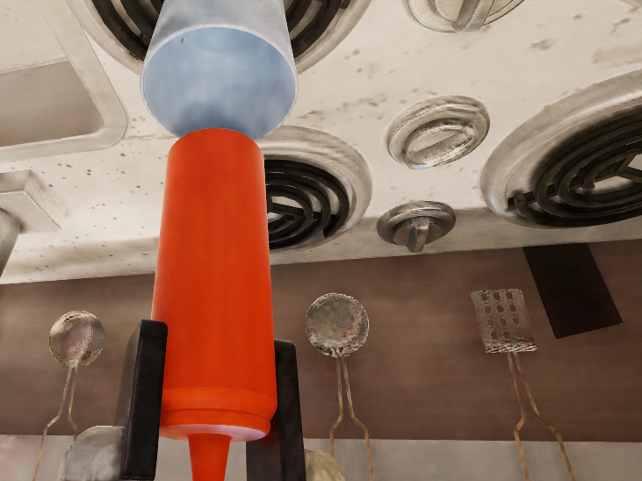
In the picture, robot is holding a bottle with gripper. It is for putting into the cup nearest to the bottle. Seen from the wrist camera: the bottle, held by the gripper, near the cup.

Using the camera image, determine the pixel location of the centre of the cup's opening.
(218, 94)
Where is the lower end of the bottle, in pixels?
(215, 160)
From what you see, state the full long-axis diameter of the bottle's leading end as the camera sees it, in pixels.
96 px
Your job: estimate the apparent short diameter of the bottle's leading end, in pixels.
64 px
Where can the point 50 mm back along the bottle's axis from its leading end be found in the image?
(212, 292)
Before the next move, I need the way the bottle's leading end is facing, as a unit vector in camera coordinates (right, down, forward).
[0.03, -0.84, 0.54]
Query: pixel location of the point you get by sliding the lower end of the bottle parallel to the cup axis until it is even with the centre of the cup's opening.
(216, 149)
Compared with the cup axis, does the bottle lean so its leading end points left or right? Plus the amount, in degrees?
left, 1°
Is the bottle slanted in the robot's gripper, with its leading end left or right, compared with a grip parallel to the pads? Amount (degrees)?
left, 1°
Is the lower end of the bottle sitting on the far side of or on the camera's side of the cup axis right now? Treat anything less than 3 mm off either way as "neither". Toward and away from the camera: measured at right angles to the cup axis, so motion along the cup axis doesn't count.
far side
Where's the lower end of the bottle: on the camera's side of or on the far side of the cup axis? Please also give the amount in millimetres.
far side, 24.8 mm
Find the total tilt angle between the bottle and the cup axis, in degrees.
1°
